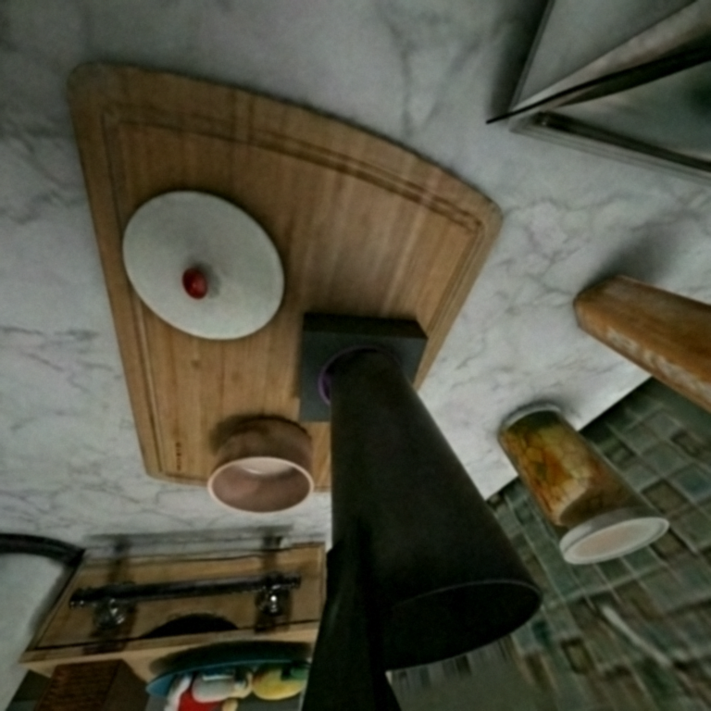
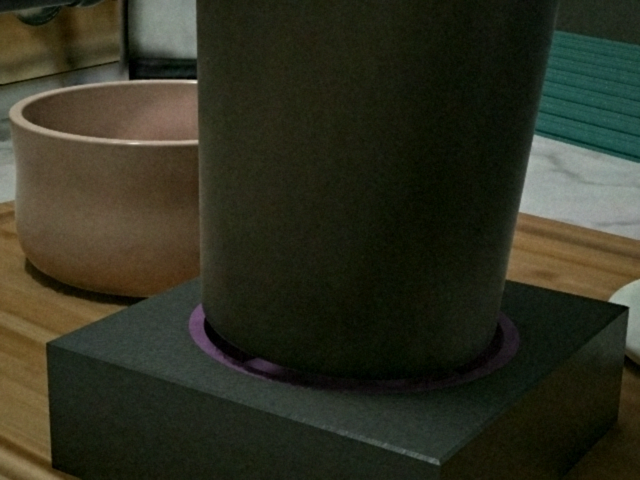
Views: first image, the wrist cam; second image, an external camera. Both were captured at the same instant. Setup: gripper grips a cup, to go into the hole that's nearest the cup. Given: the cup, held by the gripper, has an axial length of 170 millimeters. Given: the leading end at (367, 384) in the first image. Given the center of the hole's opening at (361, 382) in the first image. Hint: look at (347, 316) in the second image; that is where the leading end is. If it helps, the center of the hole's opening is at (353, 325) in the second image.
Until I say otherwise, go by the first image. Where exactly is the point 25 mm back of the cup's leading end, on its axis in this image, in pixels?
(372, 402)

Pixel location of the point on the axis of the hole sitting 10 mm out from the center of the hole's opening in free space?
(362, 389)

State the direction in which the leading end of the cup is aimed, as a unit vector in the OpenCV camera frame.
[-0.14, -0.51, 0.85]

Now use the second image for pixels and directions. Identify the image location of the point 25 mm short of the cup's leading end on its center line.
(354, 221)

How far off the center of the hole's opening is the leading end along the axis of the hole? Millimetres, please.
4 mm

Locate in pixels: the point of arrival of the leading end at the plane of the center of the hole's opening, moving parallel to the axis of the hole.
(346, 332)

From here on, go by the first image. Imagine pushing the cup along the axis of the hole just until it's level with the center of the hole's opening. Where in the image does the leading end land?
(366, 382)

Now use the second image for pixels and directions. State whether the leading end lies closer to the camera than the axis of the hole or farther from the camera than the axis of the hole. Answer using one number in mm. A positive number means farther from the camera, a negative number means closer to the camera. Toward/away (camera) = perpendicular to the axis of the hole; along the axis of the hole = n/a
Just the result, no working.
-5
